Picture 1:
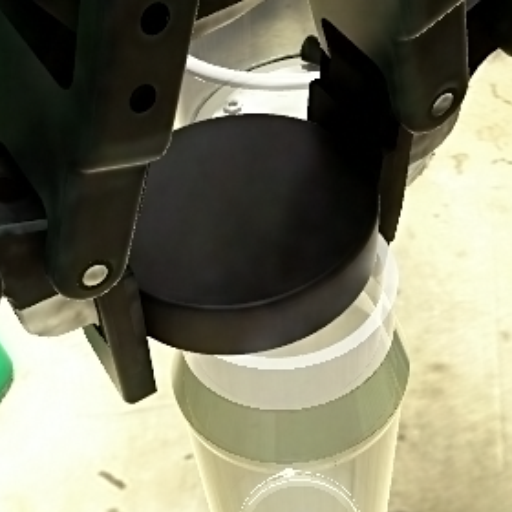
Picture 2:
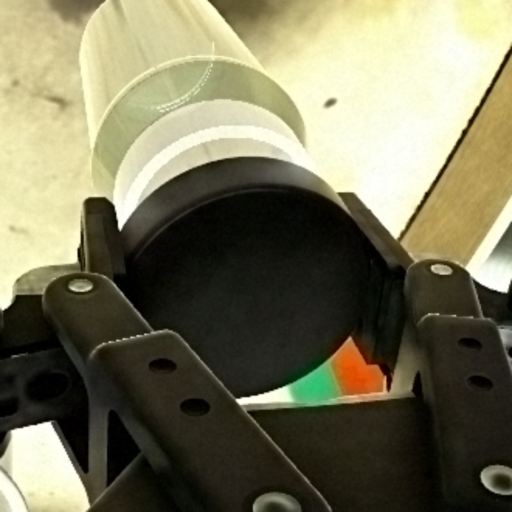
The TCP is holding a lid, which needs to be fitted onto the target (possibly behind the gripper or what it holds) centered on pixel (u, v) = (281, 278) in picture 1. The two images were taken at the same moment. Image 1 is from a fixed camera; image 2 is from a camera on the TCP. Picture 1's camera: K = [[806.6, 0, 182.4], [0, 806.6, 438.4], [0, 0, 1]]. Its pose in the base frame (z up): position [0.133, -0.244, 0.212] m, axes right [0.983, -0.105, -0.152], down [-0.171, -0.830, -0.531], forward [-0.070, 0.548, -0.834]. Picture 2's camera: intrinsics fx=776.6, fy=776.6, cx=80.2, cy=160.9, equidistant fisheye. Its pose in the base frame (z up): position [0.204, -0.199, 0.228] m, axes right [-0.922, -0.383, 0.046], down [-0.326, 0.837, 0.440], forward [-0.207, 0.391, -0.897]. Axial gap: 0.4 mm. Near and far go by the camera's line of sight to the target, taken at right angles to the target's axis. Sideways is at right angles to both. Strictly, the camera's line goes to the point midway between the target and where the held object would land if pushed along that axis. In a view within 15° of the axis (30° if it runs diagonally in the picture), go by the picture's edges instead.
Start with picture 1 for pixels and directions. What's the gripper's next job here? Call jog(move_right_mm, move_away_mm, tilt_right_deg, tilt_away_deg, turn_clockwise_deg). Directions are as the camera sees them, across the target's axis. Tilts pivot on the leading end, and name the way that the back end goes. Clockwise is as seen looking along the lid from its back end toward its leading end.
jog(7.2, -8.1, 0, 0, 0)
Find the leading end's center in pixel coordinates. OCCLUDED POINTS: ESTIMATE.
(238, 249)
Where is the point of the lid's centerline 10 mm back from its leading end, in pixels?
(232, 207)
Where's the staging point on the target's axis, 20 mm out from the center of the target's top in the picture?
(275, 190)
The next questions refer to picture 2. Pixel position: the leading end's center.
(234, 269)
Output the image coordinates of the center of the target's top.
(225, 223)
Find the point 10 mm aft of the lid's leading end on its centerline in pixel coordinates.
(245, 300)
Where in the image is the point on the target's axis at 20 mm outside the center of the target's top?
(250, 283)
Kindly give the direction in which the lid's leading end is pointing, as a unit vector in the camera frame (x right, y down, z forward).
[-0.05, -0.45, 0.89]
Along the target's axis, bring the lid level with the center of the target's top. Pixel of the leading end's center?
(234, 268)
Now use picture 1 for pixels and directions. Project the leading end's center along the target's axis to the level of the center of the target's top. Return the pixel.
(238, 251)
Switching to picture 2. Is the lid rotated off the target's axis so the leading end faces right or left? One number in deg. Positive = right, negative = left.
0
